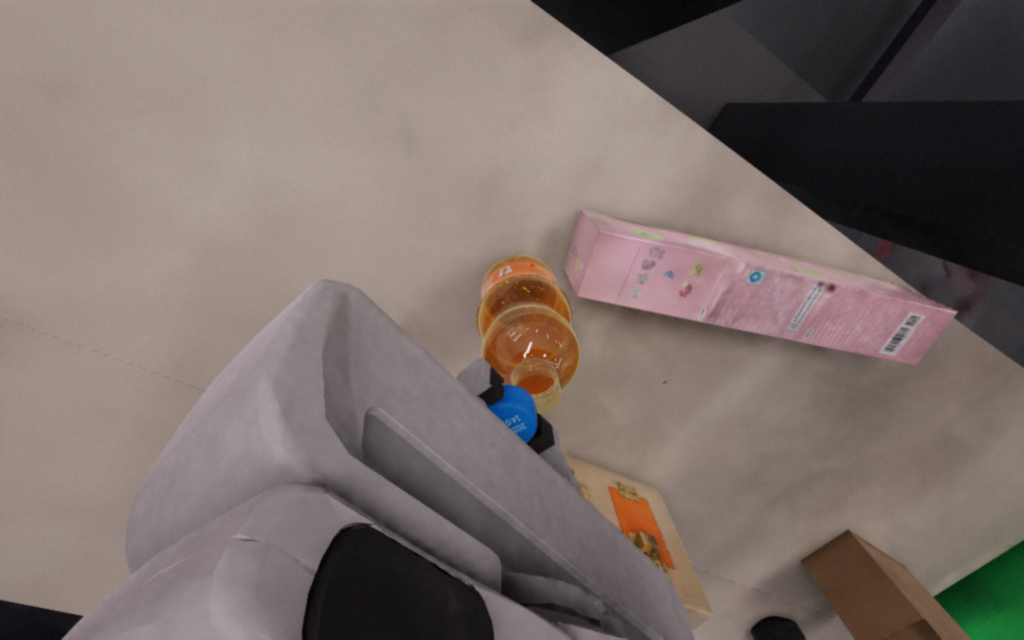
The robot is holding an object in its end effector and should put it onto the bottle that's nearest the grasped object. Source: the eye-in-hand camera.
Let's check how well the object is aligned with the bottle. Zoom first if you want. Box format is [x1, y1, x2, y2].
[390, 280, 580, 470]
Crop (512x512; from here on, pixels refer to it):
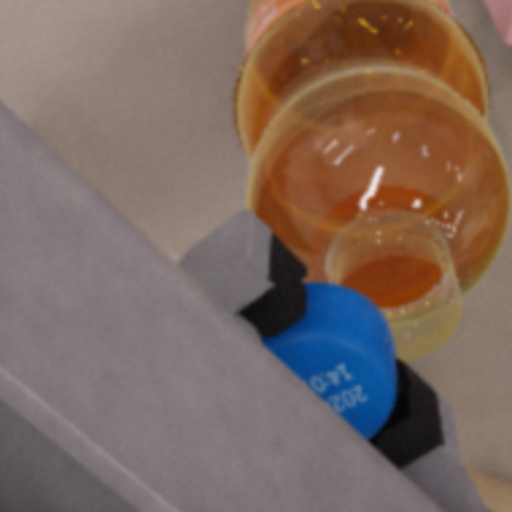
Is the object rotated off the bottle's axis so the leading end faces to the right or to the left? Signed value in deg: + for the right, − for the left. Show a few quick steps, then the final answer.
Leading end at [314, 345]
10 mm back along its center line: [315, 382]
If it were straight, that would be at [316, 382]
The difference has a component of 1.2 px to the left
At about 5.87 px/mm, that's 1.2 / 5.87 = 0.2 mm
Its back end leans asin(0.2 / 10) = 1° that way, so its leading end points to the right
So: +1
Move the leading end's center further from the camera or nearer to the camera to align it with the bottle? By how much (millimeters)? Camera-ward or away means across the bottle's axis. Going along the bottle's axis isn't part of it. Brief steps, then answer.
Leading end at [314, 345], bottle at [393, 292]
Gap along the axis ≈ 21.0 mm
Pushed straight on, it lands at [310, 277]
Its miss has a component of 24.8 px nearer to the camera
Scale that way ≈ 4.2 px/mm
Offset = 24.8 / 4.2 = 5.9 mm
So: 5.9 mm further
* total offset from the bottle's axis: 16.9 mm
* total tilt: 1°
